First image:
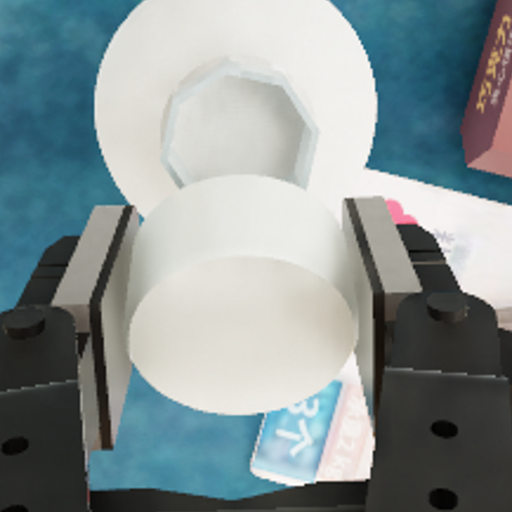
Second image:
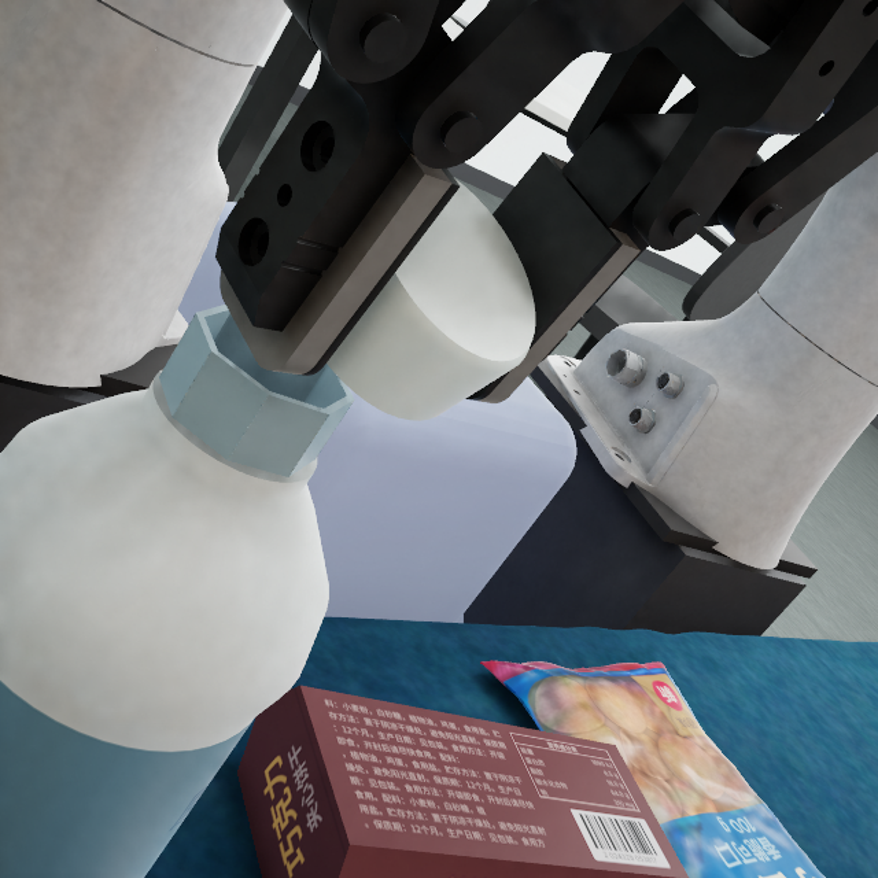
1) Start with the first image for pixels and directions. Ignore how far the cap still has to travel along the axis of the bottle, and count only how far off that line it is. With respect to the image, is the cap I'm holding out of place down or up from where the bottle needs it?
down
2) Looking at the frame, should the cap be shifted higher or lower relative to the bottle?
Higher
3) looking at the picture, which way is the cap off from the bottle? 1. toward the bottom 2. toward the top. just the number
1
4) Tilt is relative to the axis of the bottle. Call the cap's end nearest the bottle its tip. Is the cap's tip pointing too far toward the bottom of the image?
No
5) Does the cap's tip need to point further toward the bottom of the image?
Yes
